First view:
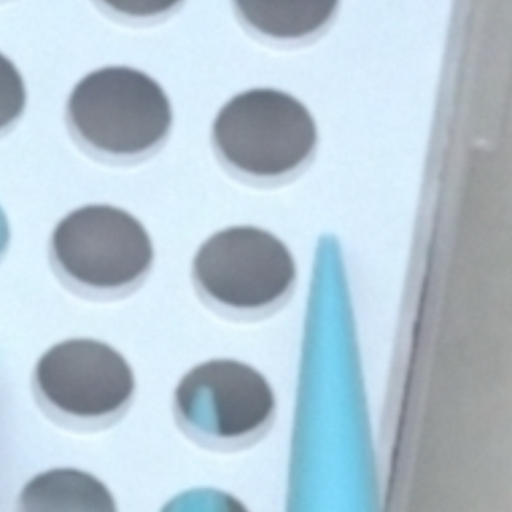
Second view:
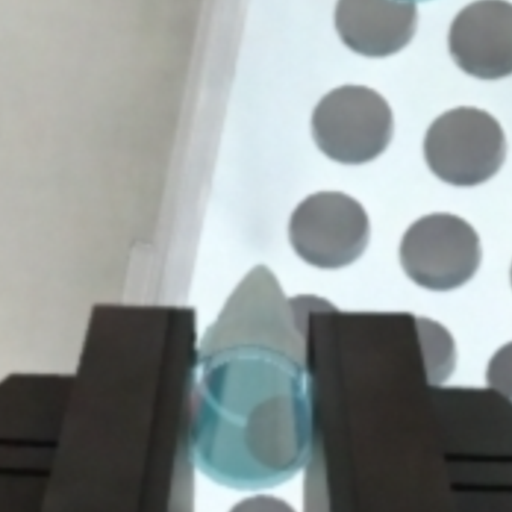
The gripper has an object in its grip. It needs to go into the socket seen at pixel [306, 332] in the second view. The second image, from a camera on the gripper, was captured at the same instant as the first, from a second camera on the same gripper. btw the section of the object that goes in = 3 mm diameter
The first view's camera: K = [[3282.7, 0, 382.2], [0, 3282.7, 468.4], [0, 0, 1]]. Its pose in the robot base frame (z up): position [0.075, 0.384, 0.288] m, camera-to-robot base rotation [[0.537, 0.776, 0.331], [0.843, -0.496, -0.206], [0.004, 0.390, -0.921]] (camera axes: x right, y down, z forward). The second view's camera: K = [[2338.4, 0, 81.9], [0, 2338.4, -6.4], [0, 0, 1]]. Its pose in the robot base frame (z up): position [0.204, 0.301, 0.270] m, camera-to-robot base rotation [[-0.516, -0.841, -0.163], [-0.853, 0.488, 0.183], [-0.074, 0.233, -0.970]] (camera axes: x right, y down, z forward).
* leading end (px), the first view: x=328, y=241
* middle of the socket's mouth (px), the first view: x=264, y=141
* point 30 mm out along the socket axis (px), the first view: x=250, y=281
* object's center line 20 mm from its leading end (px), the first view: x=331, y=398
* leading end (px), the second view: x=261, y=272
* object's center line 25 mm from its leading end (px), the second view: x=258, y=311
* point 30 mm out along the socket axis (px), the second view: x=313, y=468
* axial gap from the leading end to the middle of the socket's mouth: 2.5 mm
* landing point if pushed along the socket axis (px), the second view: x=261, y=262
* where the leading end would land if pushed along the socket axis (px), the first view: x=328, y=230
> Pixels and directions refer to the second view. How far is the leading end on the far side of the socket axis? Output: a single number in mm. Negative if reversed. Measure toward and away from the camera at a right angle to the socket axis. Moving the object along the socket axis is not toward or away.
-7.1
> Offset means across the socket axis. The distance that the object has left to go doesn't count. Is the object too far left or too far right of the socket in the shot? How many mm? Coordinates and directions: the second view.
Left, 4.1 mm
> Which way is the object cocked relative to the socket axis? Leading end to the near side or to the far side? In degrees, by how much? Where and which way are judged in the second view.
far side, 13 degrees
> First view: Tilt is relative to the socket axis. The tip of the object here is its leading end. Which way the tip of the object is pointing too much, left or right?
It points too much to the left.
